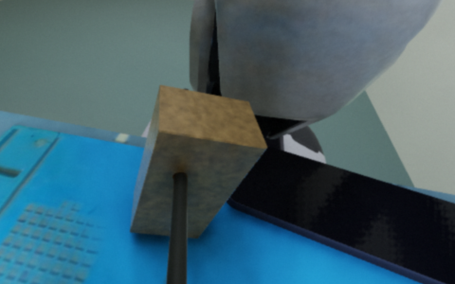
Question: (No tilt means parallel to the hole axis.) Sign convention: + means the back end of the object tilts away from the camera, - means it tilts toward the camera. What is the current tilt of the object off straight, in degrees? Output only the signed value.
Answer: -10.1

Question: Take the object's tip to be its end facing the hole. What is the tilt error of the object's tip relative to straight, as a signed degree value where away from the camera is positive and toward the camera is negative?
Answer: +10.1°

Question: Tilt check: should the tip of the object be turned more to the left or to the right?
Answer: left

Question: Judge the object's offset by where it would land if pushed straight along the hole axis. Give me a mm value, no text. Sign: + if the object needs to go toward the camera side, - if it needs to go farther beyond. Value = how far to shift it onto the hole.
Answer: -2.2

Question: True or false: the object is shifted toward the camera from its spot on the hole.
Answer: True
